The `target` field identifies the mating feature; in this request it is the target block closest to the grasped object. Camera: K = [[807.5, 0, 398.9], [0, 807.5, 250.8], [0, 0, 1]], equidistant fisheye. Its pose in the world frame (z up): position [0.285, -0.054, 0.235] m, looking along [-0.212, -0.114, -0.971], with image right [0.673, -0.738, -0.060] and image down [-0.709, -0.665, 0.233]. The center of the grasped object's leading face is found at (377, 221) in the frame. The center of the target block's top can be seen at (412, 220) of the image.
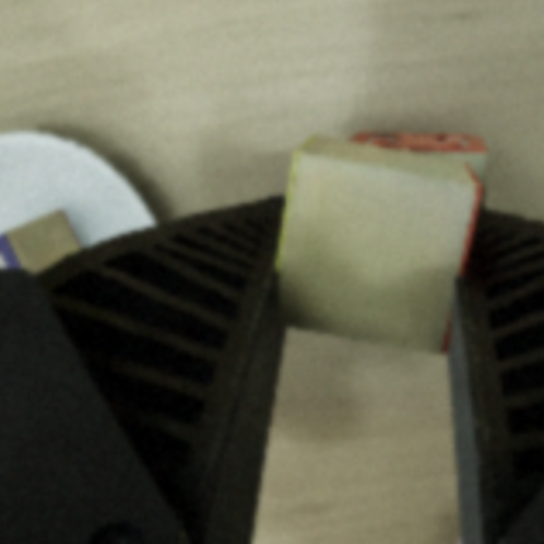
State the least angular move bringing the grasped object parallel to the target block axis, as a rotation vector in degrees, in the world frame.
[-2, -2, 0]

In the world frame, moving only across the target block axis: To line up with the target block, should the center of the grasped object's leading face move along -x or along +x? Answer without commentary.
+x

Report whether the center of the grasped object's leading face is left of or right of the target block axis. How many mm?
left, 7 mm

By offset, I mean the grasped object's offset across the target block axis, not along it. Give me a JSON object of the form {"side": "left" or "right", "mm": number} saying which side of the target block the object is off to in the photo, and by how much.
{"side": "left", "mm": 7}

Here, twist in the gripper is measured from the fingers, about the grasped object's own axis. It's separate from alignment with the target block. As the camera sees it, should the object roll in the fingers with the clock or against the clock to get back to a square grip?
against the clock

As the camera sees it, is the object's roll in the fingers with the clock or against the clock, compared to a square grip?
with the clock

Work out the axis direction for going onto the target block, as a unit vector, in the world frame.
[0.00, 0.00, -1.00]

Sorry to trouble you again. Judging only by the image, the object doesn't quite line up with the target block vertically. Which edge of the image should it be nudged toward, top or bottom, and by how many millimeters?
Bottom, 1 mm

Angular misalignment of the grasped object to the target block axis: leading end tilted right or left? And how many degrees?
left, 3 deg

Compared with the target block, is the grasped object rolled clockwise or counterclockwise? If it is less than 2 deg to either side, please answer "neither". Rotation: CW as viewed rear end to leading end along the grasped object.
clockwise

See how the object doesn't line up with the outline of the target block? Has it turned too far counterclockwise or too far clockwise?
clockwise
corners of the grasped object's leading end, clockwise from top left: (314, 134), (468, 163), (438, 304), (290, 277)
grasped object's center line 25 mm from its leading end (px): (372, 251)
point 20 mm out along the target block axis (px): (408, 242)
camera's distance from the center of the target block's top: 16.4 cm
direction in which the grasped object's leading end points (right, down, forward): [0.00, -0.23, 0.97]

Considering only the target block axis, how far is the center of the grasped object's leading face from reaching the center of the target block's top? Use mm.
Unclear from nearly end-on: about 1 to 18 mm. A side view would help.
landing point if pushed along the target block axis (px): (380, 214)
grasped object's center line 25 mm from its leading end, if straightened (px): (364, 251)
